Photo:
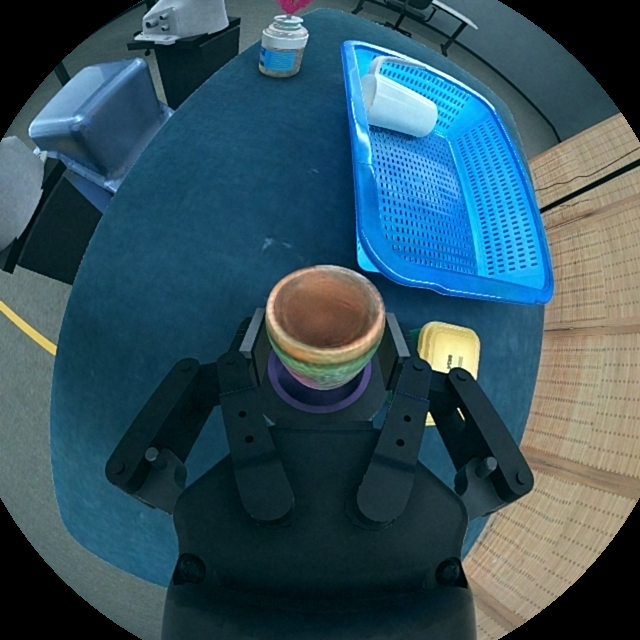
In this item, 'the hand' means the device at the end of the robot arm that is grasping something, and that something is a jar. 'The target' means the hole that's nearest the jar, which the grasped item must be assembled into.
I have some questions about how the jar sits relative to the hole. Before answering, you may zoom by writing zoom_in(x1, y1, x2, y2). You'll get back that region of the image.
zoom_in(210, 250, 410, 450)
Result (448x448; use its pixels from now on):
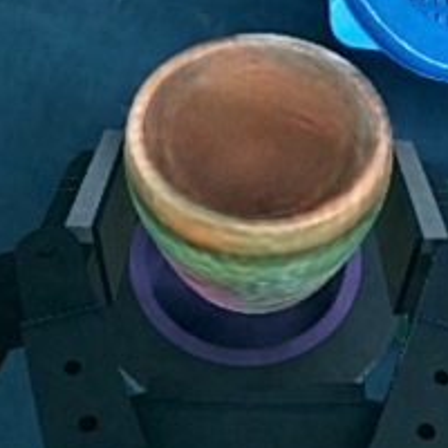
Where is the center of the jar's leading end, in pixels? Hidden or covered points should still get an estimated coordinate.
(254, 242)
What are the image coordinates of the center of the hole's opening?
(245, 252)
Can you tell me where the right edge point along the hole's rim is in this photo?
(346, 256)
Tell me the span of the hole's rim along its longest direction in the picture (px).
202
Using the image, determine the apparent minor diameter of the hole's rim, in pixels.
180
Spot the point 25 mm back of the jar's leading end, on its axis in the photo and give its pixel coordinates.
(256, 192)
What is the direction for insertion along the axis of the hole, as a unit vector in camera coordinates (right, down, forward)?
[-0.02, 0.59, 0.81]
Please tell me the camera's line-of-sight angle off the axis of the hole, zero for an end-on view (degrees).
26.6
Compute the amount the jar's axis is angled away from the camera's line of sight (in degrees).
29.8
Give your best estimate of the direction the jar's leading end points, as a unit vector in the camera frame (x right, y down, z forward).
[-0.01, 0.62, 0.78]
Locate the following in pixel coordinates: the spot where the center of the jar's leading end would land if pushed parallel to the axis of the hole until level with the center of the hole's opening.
(253, 253)
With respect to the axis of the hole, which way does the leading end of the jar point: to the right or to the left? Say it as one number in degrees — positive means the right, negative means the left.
0.7
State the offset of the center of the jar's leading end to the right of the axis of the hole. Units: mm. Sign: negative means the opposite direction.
2.4
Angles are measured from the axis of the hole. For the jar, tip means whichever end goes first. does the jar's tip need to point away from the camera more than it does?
yes
